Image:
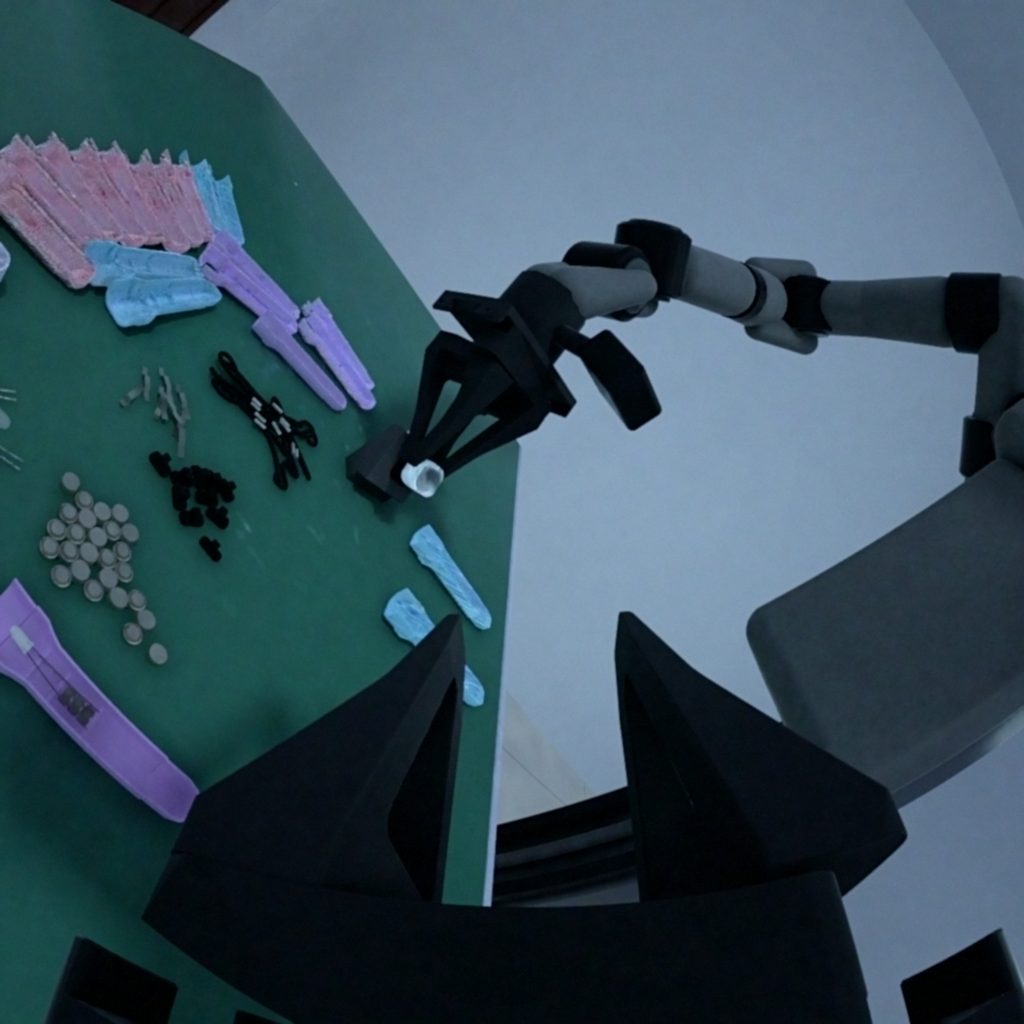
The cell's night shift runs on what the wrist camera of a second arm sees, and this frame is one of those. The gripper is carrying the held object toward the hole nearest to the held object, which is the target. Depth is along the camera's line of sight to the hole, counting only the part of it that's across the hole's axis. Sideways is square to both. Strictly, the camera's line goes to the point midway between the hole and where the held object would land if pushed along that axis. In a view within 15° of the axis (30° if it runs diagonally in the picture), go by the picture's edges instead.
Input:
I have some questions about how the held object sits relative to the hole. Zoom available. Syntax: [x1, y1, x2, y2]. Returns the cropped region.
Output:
[360, 400, 460, 500]
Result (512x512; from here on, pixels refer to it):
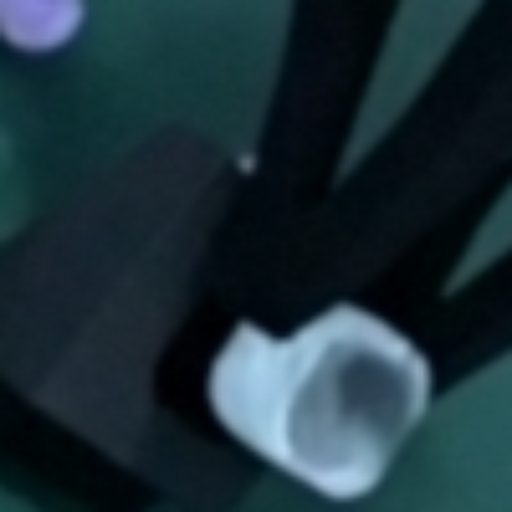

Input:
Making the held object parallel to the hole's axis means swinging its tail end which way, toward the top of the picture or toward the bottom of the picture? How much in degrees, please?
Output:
down, 8°

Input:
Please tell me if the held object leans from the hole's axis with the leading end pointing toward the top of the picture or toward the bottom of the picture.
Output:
down

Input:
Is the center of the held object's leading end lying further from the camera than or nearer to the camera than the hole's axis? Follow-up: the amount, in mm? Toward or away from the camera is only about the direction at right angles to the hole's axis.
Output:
nearer, 3 mm
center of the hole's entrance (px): [233, 362]
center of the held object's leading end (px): [272, 366]
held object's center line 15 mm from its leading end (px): [345, 403]
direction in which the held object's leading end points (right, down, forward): [-0.71, -0.34, 0.62]
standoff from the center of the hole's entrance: 11 mm
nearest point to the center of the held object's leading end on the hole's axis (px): [275, 397]
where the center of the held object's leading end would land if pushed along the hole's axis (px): [230, 332]
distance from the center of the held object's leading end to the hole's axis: 4 mm
